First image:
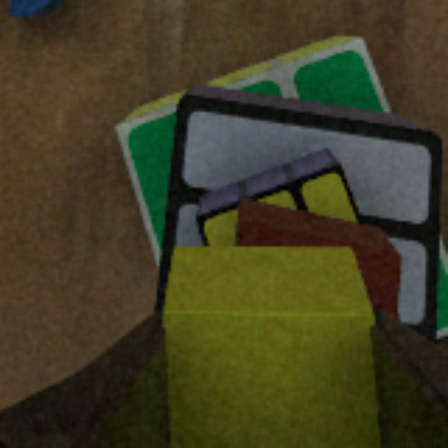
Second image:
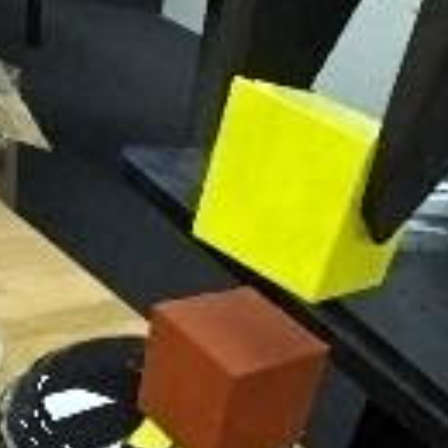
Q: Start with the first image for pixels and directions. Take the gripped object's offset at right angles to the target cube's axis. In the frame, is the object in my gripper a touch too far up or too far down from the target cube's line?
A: up
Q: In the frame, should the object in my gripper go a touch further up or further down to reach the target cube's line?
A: down
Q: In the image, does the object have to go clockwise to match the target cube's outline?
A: Yes.
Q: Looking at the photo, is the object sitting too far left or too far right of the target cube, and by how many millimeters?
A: Too far left, 7.2 mm
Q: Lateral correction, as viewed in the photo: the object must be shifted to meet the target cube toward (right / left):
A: Right
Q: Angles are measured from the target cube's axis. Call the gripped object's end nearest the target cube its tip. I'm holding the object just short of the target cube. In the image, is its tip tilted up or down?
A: Up
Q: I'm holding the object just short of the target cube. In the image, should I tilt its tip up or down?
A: Down
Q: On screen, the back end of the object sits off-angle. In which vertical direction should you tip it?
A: Up
